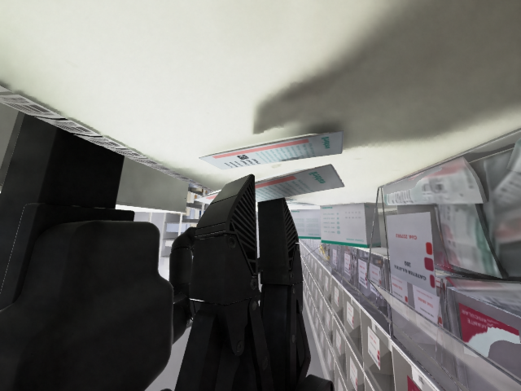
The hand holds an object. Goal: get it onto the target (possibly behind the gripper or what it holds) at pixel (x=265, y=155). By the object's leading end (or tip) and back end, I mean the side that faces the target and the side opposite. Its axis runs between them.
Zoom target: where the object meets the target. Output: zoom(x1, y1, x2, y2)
zoom(110, 10, 370, 270)
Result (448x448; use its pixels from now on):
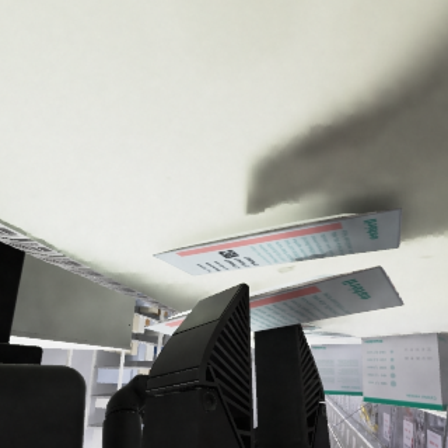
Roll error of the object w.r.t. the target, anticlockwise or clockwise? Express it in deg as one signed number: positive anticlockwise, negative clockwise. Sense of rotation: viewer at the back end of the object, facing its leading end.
+11
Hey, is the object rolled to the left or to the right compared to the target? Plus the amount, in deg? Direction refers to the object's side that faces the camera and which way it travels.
left, 11°
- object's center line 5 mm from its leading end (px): (253, 312)
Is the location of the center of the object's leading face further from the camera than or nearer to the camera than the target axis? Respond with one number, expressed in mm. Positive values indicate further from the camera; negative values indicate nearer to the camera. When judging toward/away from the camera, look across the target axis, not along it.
-5.3
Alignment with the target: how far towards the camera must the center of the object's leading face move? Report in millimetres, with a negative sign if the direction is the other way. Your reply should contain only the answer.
-5.3
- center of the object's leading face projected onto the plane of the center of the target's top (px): (255, 247)
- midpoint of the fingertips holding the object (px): (251, 306)
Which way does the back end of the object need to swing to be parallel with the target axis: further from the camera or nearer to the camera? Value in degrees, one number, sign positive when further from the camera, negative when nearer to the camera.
+9
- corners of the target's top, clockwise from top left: (150, 255), (403, 207), (400, 248), (193, 276)
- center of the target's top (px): (267, 252)
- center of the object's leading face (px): (253, 302)
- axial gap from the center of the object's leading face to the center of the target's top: 28.4 mm
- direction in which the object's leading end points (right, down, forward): [0.03, -0.95, 0.32]
